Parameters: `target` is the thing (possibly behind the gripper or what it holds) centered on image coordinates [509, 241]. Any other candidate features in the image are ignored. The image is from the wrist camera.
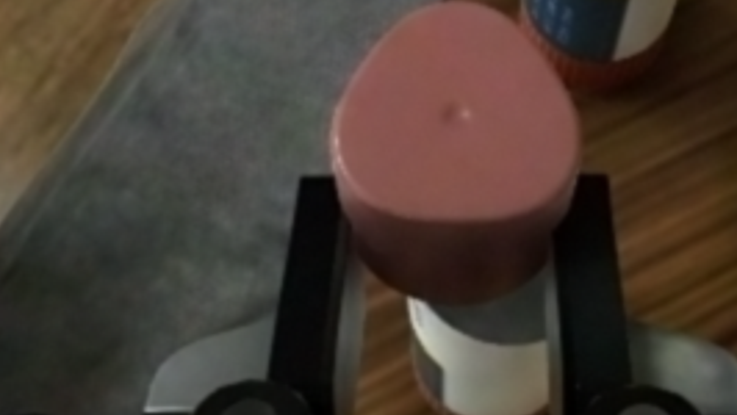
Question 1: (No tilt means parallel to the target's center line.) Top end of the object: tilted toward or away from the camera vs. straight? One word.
away
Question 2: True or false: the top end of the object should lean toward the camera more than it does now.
True
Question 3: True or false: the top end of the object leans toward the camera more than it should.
False
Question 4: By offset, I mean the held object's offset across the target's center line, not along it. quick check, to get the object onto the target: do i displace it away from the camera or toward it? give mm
toward the camera, 1.3 mm
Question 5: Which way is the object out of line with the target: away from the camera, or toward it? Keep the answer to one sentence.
It is out of line away from the camera.
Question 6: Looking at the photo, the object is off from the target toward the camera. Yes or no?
No
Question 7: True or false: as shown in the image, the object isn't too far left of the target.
False
